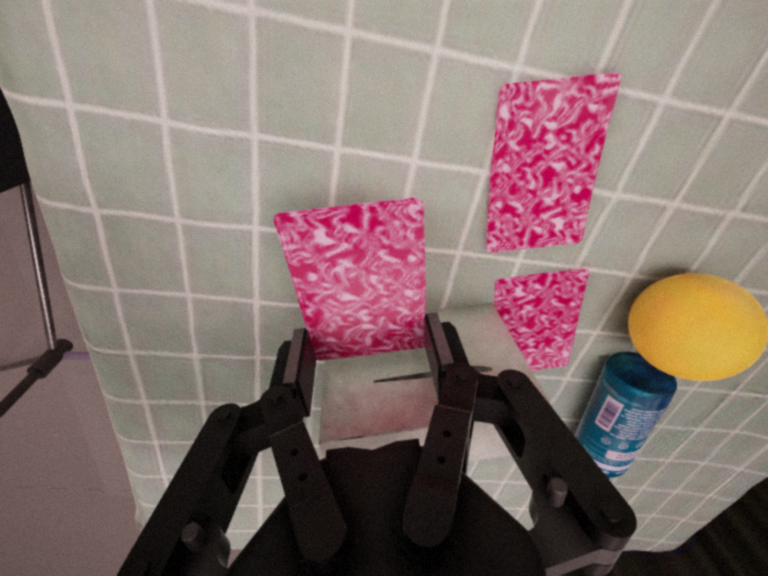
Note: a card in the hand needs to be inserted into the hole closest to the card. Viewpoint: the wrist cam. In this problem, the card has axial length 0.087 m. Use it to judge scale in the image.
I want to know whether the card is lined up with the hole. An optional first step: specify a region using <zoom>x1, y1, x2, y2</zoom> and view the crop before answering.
<zoom>230, 110, 610, 490</zoom>
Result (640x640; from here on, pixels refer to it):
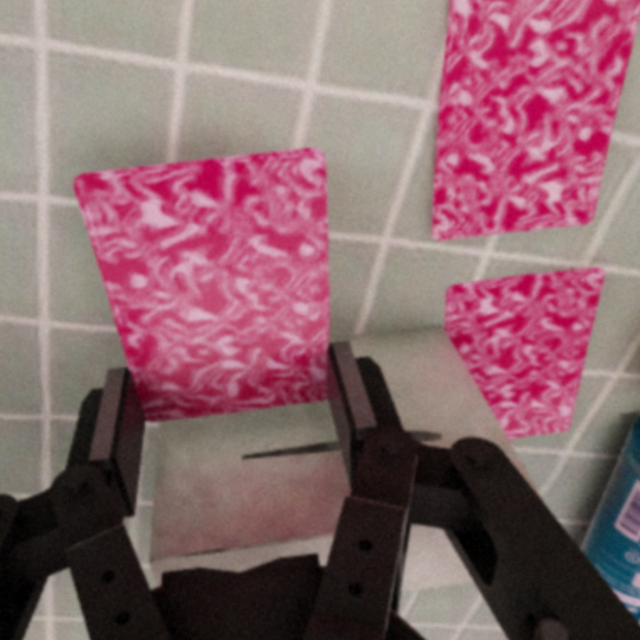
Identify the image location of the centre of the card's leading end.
(238, 412)
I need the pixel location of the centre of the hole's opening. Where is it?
(341, 443)
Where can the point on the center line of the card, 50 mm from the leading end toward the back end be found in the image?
(219, 288)
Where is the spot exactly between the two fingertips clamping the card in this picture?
(233, 383)
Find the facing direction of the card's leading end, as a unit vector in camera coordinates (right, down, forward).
[0.07, 0.75, 0.65]
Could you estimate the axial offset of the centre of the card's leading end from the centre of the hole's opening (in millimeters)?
11.7 mm
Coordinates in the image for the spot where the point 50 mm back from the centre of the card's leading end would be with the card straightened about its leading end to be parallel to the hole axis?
(216, 274)
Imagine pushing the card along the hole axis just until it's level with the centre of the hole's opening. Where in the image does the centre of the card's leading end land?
(242, 438)
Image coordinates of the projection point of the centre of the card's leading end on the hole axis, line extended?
(340, 416)
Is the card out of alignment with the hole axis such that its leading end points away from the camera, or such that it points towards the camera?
Away
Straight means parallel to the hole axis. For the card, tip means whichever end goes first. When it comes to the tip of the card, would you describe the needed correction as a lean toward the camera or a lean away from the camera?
Toward
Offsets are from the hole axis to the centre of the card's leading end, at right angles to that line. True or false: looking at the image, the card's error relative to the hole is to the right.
False
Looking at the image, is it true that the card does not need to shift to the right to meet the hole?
No
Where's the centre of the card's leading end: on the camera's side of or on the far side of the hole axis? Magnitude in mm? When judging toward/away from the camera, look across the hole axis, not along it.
Far side, 5.7 mm
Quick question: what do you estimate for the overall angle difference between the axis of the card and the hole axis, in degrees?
7°
